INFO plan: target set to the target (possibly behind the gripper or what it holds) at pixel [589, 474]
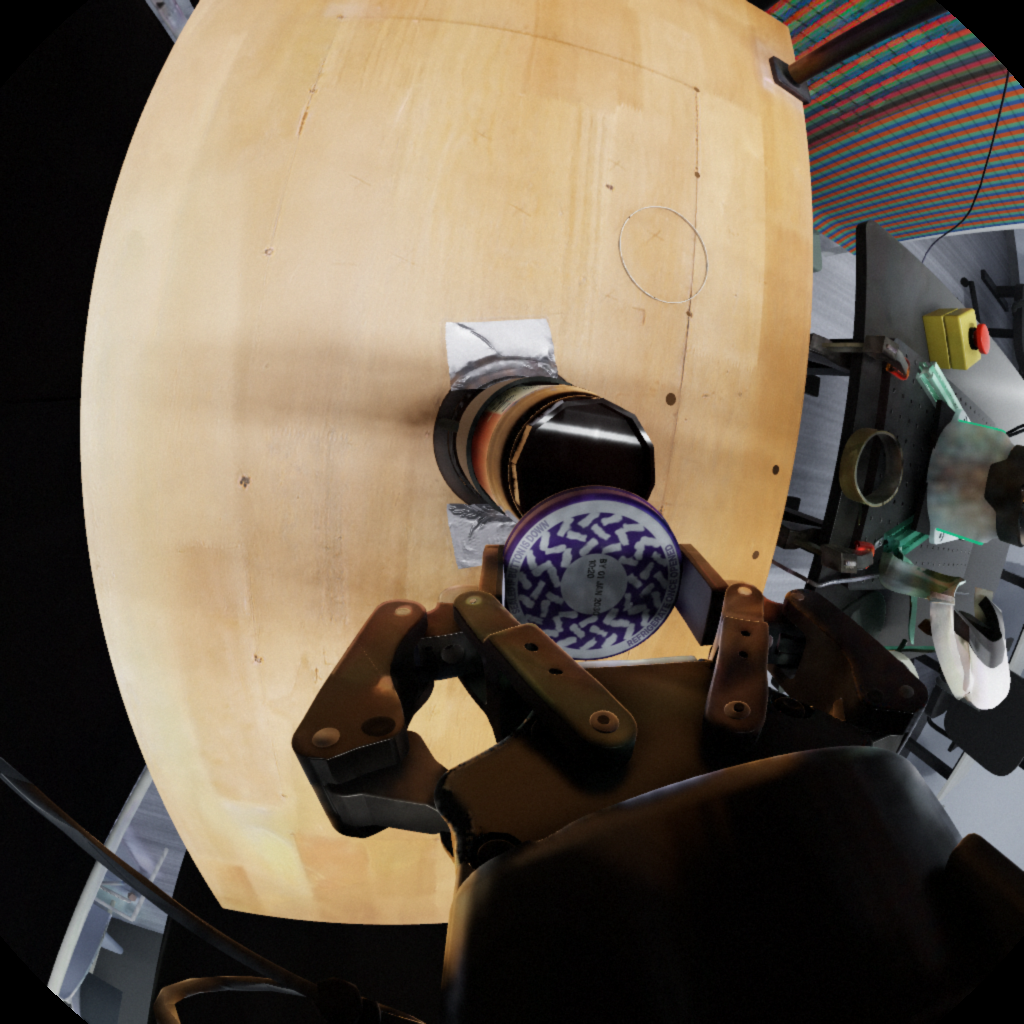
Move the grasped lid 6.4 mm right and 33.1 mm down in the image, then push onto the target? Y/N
No. That move goes the wrong way. Tilt the grasped lid's tail end 13° right and 3° up in the image, pivoting on its leading end. Shift the grasped lid 6.4 mm right and 33.1 mm up in the image. Then guide it straight on.

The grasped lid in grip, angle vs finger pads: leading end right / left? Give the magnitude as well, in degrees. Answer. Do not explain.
right, 1°

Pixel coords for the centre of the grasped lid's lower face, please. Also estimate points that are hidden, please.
(590, 574)

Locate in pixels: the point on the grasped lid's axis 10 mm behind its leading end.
(594, 586)

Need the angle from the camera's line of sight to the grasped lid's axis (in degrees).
27°

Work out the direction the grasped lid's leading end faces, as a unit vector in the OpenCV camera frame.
[0.01, -0.31, 0.95]

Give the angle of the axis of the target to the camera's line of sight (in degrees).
25°

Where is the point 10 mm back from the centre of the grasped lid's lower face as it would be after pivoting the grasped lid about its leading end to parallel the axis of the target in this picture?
(601, 584)

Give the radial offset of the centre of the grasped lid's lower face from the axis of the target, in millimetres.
33.7 mm
